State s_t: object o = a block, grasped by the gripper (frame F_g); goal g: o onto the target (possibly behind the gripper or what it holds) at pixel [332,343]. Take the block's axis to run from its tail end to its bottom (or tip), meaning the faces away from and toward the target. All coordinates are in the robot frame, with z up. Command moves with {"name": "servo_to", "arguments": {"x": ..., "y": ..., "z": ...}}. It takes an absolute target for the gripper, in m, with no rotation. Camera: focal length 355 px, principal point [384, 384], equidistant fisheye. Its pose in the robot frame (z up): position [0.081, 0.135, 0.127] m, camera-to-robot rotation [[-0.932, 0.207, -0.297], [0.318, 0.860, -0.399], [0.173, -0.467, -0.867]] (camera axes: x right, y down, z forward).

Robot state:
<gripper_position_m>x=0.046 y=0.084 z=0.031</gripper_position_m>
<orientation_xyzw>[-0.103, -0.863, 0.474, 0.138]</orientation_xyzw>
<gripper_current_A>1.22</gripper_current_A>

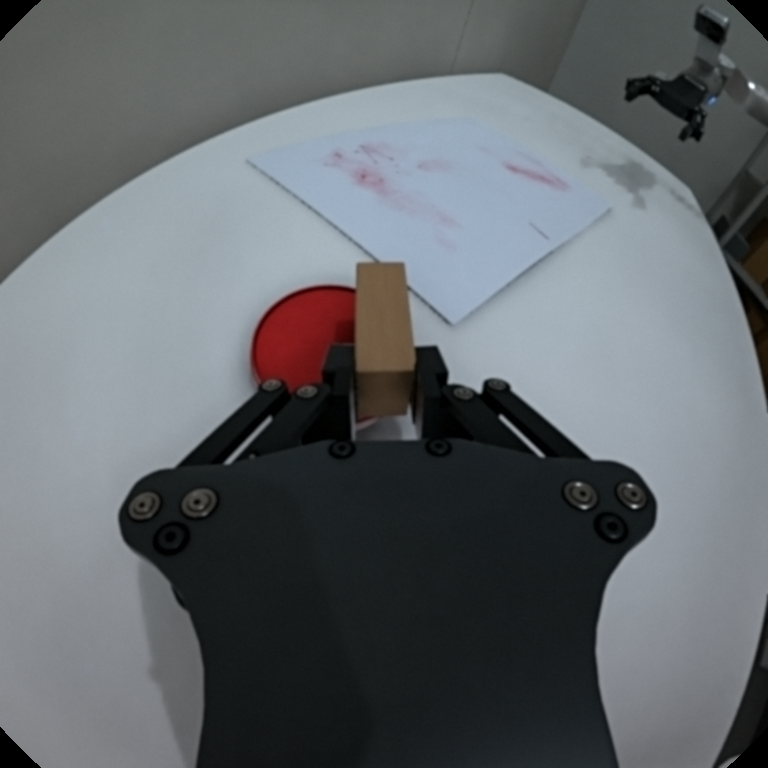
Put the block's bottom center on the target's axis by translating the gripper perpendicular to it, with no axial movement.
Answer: {"name": "servo_to", "arguments": {"x": 0.061, "y": 0.070, "z": 0.031}}
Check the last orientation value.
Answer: [-0.103, -0.863, 0.474, 0.138]
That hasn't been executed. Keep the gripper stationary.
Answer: {"name": "servo_to", "arguments": {"x": 0.046, "y": 0.084, "z": 0.031}}
